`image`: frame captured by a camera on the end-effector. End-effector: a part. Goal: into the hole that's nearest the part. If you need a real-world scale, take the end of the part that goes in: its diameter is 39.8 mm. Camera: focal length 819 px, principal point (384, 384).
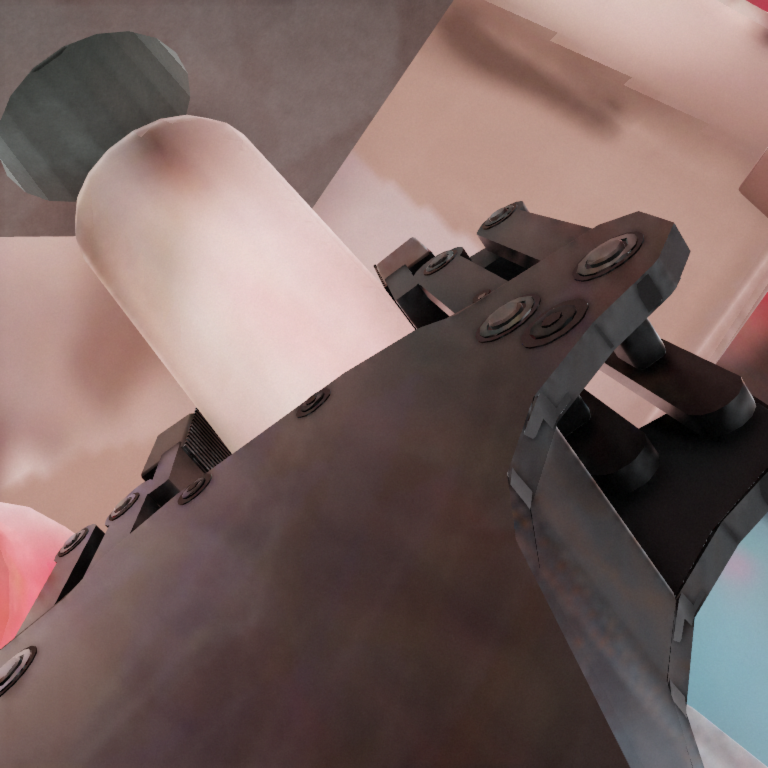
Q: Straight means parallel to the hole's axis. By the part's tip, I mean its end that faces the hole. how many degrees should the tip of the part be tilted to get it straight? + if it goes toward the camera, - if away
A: +2.3°
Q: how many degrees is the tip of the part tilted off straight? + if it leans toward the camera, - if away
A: -2.3°
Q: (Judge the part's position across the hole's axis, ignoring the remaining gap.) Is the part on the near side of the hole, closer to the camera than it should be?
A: No
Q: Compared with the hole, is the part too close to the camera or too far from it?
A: Too far
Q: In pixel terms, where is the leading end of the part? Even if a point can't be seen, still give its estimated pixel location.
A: (159, 190)
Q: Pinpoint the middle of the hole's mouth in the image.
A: (100, 123)
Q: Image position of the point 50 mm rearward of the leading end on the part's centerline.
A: (310, 370)
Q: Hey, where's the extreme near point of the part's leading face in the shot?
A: (117, 137)
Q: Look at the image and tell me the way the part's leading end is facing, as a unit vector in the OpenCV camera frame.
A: [-0.62, -0.72, 0.31]
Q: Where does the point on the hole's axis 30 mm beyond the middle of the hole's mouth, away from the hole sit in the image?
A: (185, 227)
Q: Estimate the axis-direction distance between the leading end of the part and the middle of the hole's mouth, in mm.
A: 16 mm
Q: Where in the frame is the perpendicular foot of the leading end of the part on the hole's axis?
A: (144, 177)
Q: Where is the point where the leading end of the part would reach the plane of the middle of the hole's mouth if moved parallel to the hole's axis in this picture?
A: (117, 138)
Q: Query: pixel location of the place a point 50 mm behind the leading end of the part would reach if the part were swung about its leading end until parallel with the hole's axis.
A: (310, 375)
